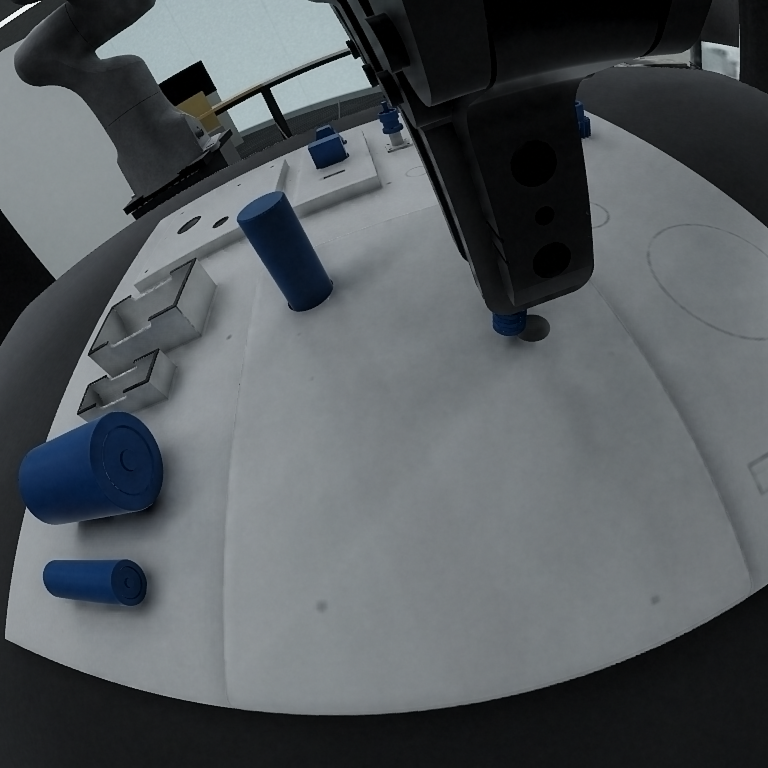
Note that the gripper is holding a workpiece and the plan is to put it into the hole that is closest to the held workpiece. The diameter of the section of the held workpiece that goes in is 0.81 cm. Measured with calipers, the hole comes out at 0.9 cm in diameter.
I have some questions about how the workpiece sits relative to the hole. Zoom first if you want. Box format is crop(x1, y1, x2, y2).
crop(450, 250, 580, 380)
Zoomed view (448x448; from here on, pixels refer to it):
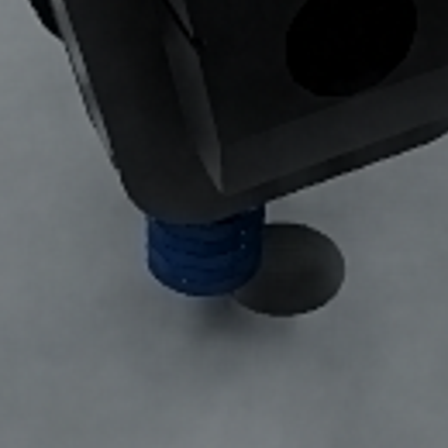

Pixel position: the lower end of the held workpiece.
[204, 256]

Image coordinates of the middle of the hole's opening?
[282, 266]

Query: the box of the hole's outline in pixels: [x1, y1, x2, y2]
[220, 222, 343, 313]

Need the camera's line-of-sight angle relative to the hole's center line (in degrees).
43.1°

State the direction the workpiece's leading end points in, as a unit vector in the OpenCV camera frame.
[0.22, 0.59, 0.77]

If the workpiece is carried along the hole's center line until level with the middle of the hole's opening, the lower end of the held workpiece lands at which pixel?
[207, 289]

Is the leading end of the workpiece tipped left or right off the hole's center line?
Left

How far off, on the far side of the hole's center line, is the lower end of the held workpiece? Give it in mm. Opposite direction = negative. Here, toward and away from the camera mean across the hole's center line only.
-1.9

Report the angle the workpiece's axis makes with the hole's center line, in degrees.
5.2°
